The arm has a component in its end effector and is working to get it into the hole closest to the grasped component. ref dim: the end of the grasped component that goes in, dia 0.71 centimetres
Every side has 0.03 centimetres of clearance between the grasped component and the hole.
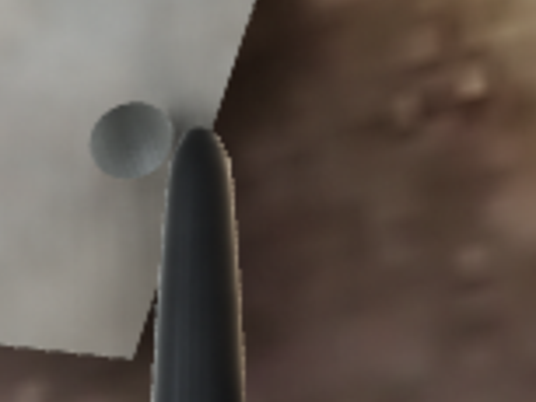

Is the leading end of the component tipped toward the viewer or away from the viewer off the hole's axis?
Toward
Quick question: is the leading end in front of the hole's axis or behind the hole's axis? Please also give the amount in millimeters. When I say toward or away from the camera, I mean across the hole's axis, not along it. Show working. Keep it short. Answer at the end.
Leading end at [199, 141], hole at [131, 141]
Gap along the axis ≈ 0.9 mm
Pushed straight in, it lands at [197, 136]
Its miss has a component of 20.9 px away from the viewer
Scale that way ≈ 9.53 px/mm
Offset = 20.9 / 9.53 = 2.2 mm
Answer: Behind, 2.2 mm
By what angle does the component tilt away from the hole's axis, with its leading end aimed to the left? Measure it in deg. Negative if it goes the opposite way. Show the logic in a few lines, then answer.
Leading end at [199, 141]
20 mm back along its center line: [199, 310]
If it were straight, that would be at [252, 272]
The difference has a component of 63.5 px to the left
At about 11.95 px/mm, that's 63.5 / 11.95 = 5.3 mm
Its back end leans asin(5.3 / 20) = 15° that way, so its leading end points to the right
Answer: -15
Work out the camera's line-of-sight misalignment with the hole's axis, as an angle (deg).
34°
